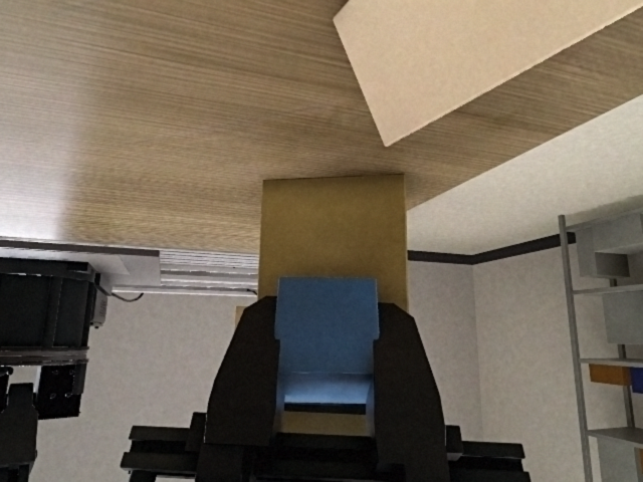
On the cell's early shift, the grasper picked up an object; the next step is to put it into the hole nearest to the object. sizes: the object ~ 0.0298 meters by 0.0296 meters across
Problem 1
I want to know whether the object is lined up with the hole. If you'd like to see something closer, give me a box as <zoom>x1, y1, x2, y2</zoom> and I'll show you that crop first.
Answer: <zoom>260, 280, 450, 470</zoom>
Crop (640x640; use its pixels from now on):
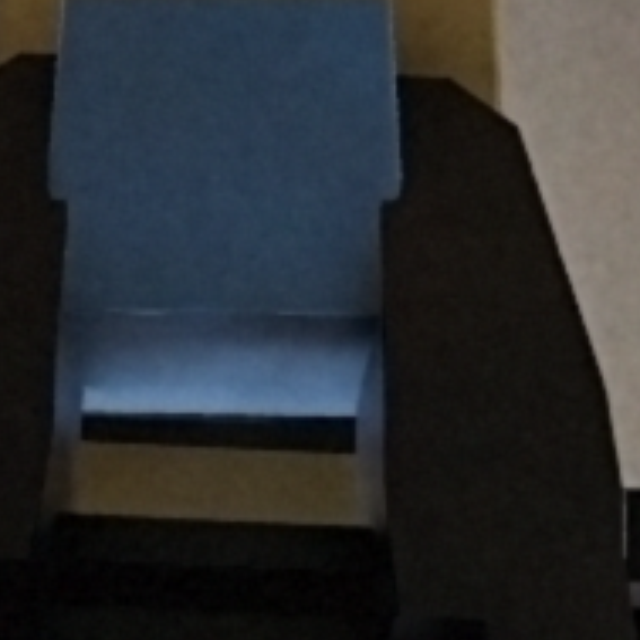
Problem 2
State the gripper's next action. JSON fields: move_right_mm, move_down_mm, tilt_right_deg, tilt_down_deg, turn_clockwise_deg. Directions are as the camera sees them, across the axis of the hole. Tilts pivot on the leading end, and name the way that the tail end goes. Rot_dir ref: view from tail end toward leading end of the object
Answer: {"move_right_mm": -3.7, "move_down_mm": -0.3, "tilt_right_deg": -9, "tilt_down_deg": 23, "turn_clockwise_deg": 2}
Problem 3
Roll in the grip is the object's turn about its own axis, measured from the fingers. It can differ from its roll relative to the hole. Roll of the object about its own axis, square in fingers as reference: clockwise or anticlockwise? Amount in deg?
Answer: 1 deg anticlockwise
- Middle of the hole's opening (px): (202, 256)
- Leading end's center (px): (221, 264)
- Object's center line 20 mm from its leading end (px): (223, 188)
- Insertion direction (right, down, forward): [0.17, 0.20, 0.96]
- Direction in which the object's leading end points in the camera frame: [0.00, 0.57, 0.82]
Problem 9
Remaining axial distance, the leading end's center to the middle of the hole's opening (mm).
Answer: Can't tell exactly from nearly end-on: about 0 to 15 mm. A side view would help.
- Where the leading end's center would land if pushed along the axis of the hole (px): (236, 259)
